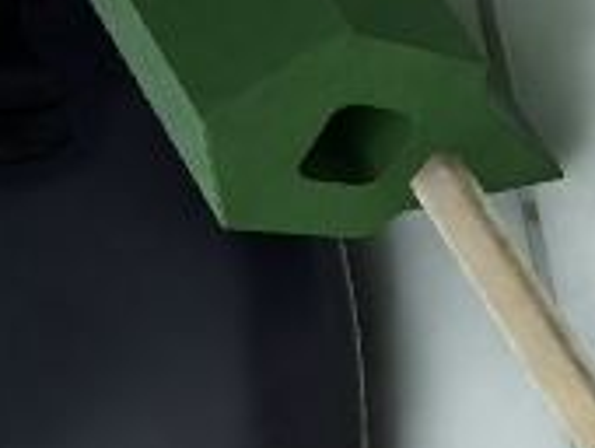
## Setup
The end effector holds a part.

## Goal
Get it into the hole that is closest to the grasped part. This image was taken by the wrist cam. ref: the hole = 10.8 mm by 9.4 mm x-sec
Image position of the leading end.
[436, 172]
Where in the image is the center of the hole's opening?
[357, 146]
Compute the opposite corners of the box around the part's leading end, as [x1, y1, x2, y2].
[410, 152, 462, 191]
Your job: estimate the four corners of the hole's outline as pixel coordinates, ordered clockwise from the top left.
[341, 100], [423, 115], [372, 187], [290, 177]
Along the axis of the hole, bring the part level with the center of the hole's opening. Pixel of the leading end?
[416, 141]
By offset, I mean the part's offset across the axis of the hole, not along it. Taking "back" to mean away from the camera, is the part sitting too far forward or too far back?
too far back
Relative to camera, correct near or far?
Near
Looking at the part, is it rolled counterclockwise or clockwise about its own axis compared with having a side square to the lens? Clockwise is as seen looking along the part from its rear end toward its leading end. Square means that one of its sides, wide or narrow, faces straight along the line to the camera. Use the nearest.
Counterclockwise
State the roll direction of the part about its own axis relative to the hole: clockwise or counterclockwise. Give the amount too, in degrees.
Clockwise, 6°
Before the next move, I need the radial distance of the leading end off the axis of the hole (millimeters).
6.3 mm
